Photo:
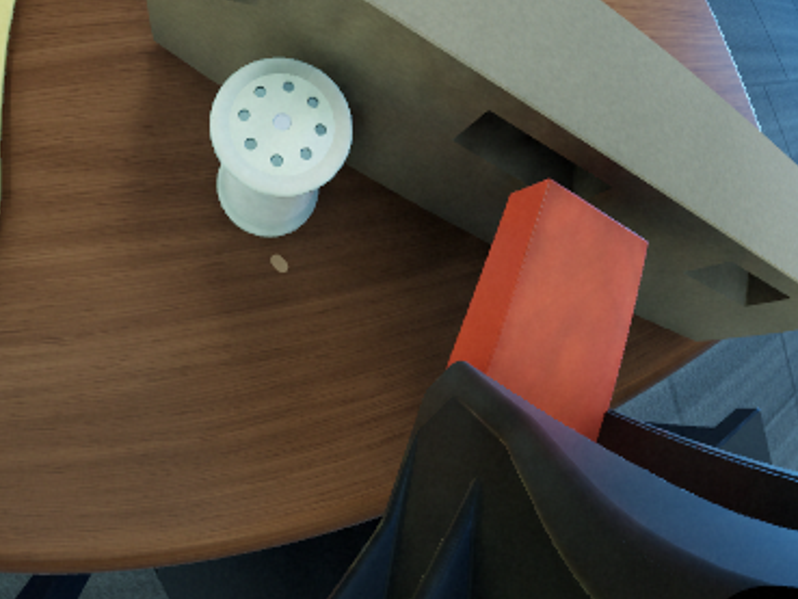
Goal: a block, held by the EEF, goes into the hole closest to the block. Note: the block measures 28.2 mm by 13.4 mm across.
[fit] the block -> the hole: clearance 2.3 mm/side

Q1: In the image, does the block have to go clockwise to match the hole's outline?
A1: No.
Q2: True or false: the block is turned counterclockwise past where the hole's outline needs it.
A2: False
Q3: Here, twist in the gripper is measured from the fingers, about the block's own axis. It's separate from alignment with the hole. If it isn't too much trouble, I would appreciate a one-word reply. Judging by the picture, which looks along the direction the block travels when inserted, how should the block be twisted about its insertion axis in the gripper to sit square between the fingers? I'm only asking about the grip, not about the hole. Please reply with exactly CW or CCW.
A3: CCW
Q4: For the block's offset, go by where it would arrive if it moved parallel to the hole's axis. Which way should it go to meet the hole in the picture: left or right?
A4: Left
